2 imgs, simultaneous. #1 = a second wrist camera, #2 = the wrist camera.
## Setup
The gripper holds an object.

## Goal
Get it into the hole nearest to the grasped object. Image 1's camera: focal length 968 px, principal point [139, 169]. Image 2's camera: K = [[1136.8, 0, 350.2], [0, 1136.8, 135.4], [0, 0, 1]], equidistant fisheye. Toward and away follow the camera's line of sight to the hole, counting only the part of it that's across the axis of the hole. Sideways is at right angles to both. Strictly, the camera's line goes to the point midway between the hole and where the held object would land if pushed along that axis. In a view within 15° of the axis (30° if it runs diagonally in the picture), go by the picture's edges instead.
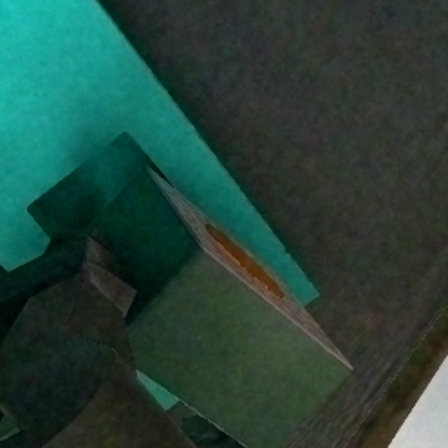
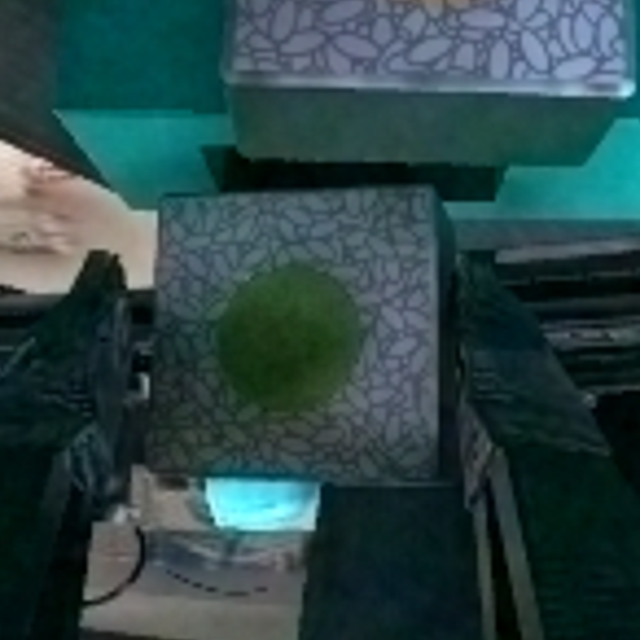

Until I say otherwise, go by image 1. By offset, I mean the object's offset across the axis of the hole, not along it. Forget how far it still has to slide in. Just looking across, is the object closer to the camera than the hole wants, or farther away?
farther away
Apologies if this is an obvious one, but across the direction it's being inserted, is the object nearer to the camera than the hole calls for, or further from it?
further
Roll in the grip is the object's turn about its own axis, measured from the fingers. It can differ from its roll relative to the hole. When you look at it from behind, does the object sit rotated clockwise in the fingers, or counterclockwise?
counterclockwise
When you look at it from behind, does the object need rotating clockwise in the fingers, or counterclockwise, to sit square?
clockwise
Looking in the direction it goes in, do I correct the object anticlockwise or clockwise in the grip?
clockwise
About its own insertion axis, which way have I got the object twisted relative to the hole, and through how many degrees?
Counterclockwise, through 10.6 degrees.
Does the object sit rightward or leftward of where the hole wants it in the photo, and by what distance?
Rightward, 5 mm
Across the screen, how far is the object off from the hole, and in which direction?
5 mm to the right
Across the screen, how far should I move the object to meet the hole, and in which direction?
5 mm to the left
